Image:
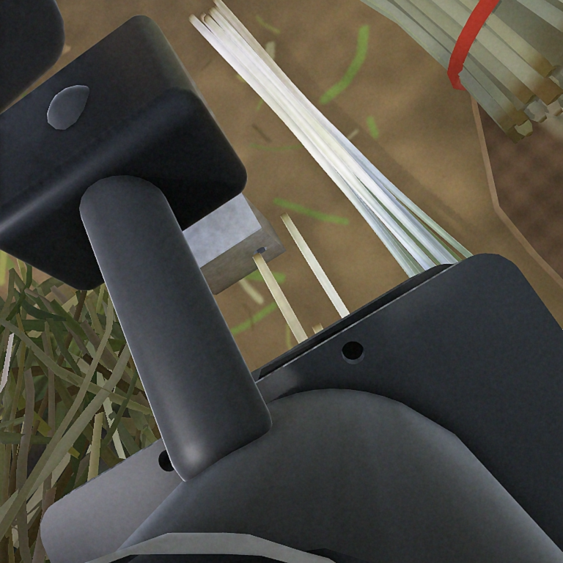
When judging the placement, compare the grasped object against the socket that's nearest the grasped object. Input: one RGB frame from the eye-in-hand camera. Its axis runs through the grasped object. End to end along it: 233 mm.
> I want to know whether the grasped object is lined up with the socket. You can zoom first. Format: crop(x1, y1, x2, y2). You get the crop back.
crop(200, 220, 300, 320)
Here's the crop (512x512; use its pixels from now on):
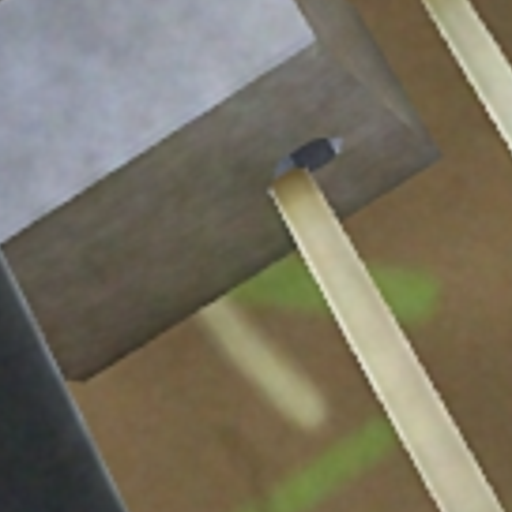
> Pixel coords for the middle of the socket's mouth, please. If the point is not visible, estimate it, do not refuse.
[308, 158]
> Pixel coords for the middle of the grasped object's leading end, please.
[287, 178]
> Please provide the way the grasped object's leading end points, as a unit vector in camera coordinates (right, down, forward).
[-0.49, -0.84, 0.24]
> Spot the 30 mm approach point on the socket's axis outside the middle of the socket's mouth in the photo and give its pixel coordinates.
[459, 423]
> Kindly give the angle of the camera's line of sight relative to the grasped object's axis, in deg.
71
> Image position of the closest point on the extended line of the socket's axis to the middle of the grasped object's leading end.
[319, 178]
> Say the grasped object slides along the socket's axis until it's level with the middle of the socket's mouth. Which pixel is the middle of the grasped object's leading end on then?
[276, 158]
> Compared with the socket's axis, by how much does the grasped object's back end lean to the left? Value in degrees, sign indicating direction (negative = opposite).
-1
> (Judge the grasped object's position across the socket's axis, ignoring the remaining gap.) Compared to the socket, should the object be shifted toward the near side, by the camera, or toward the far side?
Toward the far side, 4.5 mm.
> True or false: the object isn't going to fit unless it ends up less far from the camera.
False
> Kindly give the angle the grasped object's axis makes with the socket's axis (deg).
1
